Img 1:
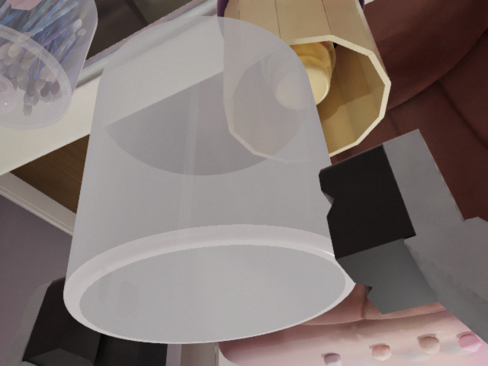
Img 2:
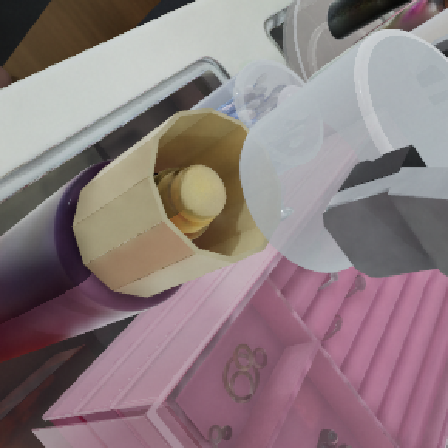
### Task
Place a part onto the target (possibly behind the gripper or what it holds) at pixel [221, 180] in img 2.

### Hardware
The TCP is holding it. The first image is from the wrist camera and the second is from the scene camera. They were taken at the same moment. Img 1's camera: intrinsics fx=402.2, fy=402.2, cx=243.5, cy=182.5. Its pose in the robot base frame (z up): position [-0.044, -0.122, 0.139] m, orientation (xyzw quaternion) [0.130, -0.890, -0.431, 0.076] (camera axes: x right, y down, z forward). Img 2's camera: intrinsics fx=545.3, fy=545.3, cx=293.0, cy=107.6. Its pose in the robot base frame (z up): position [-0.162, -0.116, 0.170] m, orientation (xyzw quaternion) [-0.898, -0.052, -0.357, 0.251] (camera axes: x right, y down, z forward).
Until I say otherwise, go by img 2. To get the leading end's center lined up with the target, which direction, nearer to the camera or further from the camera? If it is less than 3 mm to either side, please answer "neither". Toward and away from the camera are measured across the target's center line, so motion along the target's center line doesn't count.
Nearer
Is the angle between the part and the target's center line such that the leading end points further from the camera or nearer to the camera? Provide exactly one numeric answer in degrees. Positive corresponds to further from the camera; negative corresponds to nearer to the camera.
4
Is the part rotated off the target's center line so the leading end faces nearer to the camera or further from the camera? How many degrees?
Further, 4°
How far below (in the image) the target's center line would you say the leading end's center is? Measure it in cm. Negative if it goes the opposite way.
1.3
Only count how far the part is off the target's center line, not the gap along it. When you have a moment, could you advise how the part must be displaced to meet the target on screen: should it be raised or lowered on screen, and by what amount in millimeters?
Raised, 13 mm
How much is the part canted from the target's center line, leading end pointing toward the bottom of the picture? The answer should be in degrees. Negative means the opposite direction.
3
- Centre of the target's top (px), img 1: (305, 109)
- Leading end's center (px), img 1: (207, 111)
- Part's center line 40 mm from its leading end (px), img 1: (218, 271)
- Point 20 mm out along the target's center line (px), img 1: (315, 168)
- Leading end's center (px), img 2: (312, 186)
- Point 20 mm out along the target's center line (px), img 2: (269, 153)
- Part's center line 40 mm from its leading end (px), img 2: (416, 126)
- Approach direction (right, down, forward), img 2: [-0.67, 0.41, 0.62]
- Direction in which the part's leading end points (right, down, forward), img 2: [-0.60, 0.45, 0.66]
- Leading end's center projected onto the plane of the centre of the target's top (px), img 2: (293, 195)
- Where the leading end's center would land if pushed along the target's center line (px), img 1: (208, 89)
